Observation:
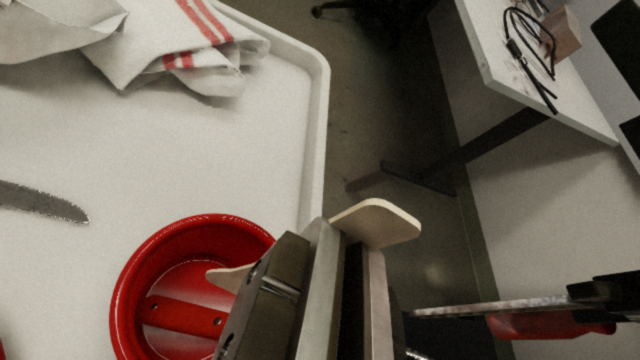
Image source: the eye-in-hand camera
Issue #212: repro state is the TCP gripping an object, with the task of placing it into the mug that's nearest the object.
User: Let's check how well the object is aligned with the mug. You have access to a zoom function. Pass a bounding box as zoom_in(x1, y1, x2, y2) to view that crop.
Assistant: zoom_in(70, 60, 370, 360)
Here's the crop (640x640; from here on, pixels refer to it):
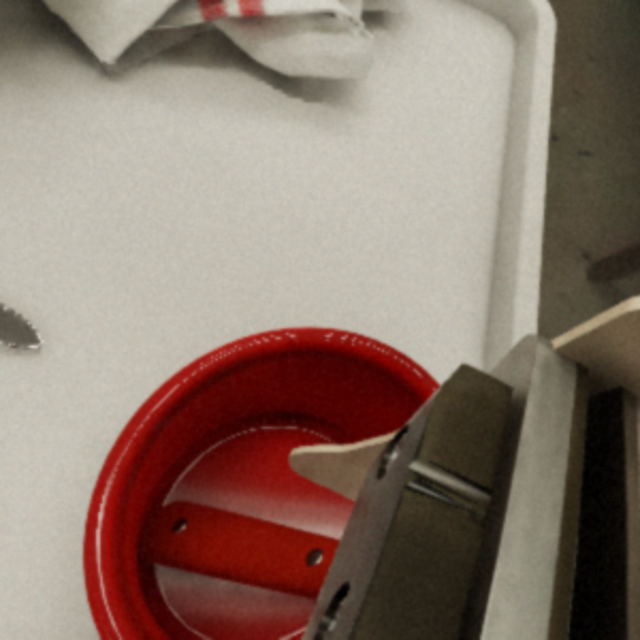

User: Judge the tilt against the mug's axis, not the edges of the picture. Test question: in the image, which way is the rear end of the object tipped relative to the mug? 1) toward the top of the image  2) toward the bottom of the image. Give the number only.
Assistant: 2

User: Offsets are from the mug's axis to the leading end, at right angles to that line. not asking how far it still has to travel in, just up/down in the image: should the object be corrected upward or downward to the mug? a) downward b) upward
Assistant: a

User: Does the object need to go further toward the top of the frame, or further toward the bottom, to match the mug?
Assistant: Further toward the bottom
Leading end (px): [337, 490]
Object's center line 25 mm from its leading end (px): [364, 478]
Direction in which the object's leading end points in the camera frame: [-0.48, 0.40, 0.78]

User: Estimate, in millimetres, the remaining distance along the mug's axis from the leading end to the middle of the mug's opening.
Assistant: Hard to tell from nearly end-on: about 0 to 12 mm. A look from the side would help.
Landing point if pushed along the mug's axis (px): [334, 492]
